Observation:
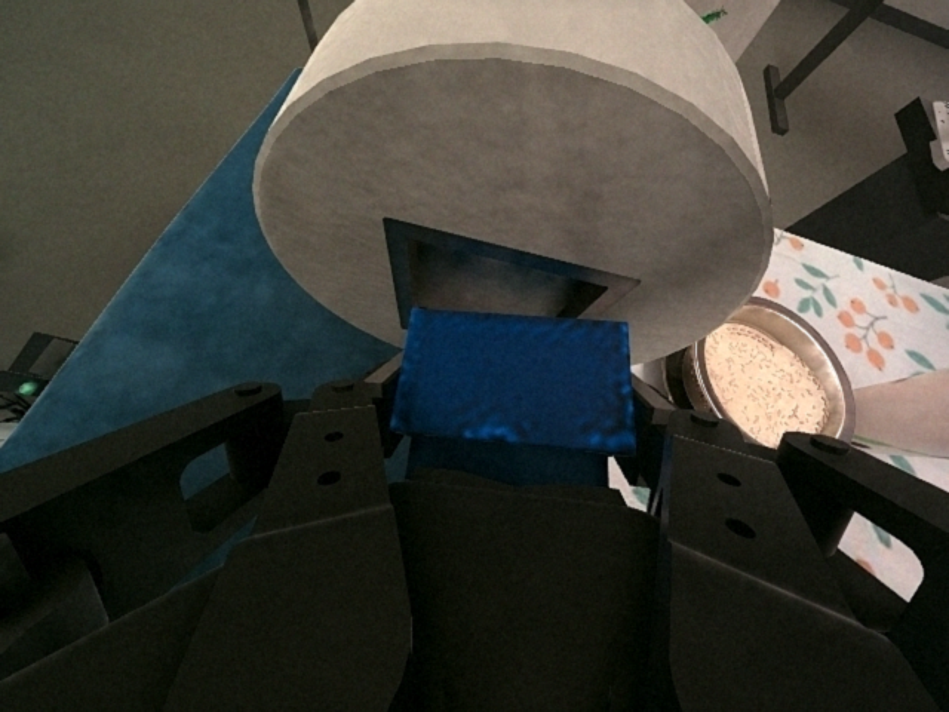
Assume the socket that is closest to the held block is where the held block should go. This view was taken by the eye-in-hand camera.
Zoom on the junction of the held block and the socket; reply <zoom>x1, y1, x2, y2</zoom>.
<zoom>330, 70, 850, 590</zoom>
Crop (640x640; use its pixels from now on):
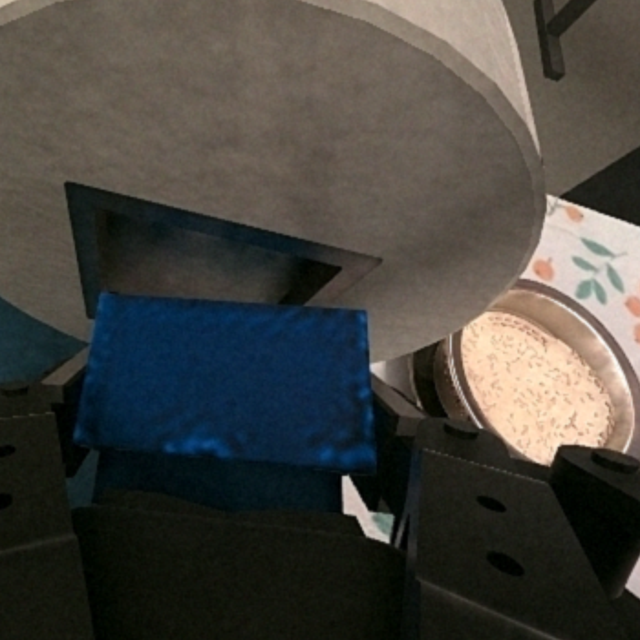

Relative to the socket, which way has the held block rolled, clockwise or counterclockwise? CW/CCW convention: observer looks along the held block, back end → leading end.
counterclockwise

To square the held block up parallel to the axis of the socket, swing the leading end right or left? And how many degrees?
3 degrees right

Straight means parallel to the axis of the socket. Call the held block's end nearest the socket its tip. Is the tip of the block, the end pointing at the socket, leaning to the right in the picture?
No
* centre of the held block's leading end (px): [222, 346]
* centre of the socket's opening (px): [196, 296]
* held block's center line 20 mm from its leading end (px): [217, 409]
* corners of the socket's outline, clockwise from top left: [94, 207], [344, 267], [255, 348], [102, 315]
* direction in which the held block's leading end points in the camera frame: [0.10, -0.94, 0.32]
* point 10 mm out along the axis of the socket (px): [192, 323]
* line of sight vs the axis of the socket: 62 degrees
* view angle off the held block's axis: 70 degrees

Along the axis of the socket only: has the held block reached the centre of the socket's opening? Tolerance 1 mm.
no
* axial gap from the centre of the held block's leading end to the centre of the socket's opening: 16 mm
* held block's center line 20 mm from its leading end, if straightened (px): [213, 408]
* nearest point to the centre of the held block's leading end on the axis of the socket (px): [189, 341]
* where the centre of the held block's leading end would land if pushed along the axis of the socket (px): [227, 301]
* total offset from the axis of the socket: 10 mm
